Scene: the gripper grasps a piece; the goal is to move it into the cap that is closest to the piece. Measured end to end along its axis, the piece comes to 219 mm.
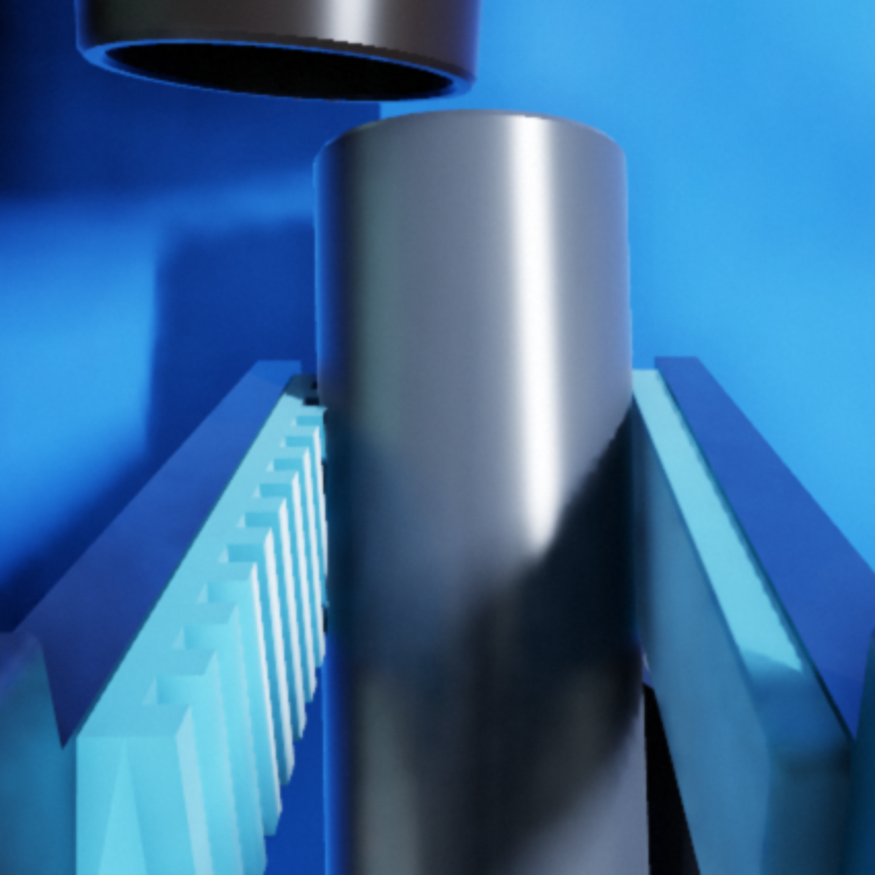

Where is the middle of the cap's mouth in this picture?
(285, 73)
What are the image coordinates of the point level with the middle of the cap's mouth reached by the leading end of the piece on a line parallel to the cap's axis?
(473, 92)
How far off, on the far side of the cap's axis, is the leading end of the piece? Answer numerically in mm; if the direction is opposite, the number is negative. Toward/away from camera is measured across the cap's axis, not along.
2.3
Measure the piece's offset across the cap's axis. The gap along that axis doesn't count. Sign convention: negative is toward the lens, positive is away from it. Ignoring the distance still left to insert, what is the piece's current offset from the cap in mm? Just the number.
2.3
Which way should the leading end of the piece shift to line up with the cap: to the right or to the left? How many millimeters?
left, 14.6 mm
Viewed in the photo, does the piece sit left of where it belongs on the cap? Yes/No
No
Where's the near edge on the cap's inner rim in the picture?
(267, 39)
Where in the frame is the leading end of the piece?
(470, 160)
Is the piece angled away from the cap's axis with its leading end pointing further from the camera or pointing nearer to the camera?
further
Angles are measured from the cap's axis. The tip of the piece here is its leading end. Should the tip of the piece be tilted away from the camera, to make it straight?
No
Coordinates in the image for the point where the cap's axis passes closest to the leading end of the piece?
(284, 145)
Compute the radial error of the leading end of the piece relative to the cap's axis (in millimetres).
14.8 mm
